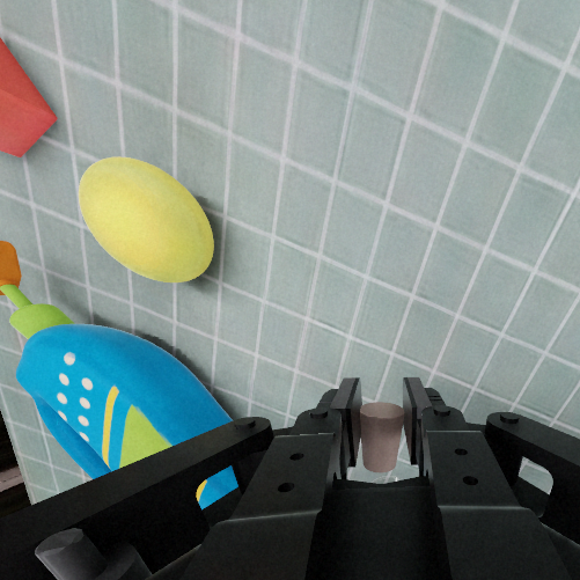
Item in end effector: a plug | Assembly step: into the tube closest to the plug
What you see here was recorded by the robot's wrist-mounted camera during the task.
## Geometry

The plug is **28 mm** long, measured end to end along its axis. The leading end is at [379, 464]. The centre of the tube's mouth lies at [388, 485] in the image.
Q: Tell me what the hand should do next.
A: Tilt the plug's tail end 5 degrees left, pivoting on its leading end. Shift the plug 3.9 mm right and 5.1 mm farther from the camera. Then push it straight in.
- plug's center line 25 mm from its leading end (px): [381, 414]
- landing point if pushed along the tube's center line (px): [381, 492]
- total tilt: 5 degrees
